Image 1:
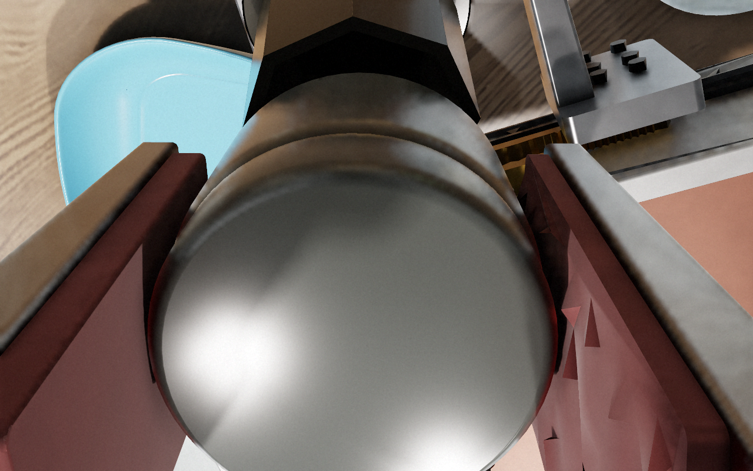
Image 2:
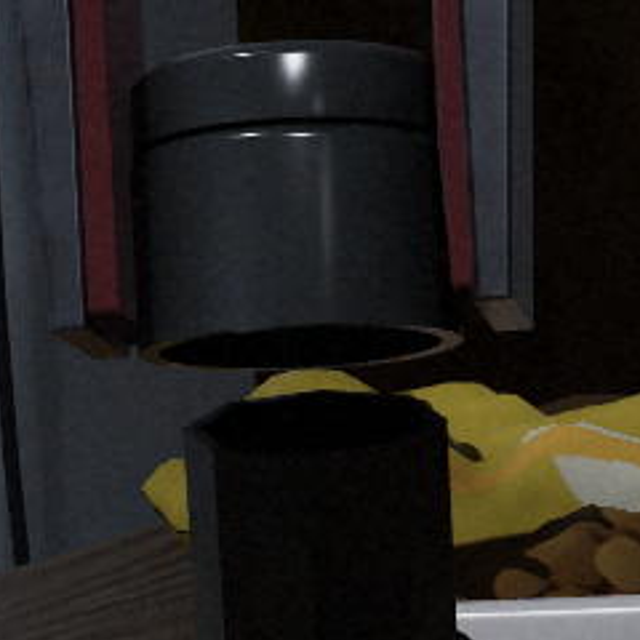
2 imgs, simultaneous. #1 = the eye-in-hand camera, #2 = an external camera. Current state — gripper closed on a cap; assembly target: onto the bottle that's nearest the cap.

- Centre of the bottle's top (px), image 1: (361, 124)
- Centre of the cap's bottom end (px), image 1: (361, 221)
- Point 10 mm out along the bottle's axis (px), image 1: (363, 186)
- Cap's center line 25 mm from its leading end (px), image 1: (352, 350)
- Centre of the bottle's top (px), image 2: (314, 422)
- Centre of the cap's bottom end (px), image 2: (300, 348)
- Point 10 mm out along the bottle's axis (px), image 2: (309, 323)
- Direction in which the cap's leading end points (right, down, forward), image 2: [0.05, 1.00, -0.07]
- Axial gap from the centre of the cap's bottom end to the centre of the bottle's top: 8.9 mm
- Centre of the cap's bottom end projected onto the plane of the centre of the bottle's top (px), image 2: (305, 438)
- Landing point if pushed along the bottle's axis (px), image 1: (360, 166)

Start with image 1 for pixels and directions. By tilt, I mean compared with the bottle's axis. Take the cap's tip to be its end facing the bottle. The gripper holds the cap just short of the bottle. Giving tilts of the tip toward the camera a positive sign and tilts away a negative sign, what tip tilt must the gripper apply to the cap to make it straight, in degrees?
+22°

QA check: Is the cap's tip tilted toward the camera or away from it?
The tip is tilted 22° away from the camera.

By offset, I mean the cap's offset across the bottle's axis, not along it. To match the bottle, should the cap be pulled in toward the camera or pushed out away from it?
Pulled in

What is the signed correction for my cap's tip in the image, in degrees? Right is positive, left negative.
-2°

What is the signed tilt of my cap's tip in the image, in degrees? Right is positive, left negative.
2°

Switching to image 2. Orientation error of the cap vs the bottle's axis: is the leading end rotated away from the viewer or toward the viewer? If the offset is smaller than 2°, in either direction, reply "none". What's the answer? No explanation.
Toward

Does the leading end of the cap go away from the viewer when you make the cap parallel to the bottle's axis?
Yes
